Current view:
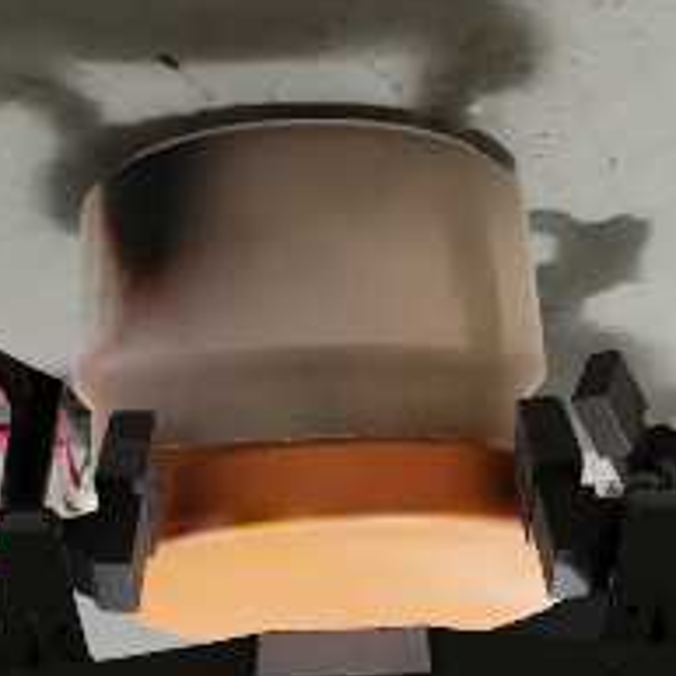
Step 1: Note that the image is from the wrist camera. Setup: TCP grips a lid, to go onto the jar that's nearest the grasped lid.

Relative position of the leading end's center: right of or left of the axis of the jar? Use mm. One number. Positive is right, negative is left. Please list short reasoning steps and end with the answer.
Leading end at (344, 532), jar at (312, 473)
Gap along the axis ≈ 12.0 mm
Pushed straight on, it lands at (342, 472)
Its miss has a component of 30.3 px right
Scale that way ≈ 5.32 px/mm
Offset = 30.3 / 5.32 = 5.7 mm
=> 5.7
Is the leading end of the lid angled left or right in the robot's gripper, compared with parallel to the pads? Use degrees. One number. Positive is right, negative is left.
0
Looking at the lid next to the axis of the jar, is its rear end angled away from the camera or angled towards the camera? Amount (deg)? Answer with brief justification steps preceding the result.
If it were straight, the lid would be seen about 84° from end-on
It's seen about 71° from end-on
Its rear end leans 84 - 71 = 13° towards the camera, so its leading end points away from the camera
=> towards, 13°
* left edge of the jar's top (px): (92, 473)
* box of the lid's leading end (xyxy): [101, 442, 585, 594]
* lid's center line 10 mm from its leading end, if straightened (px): (347, 581)
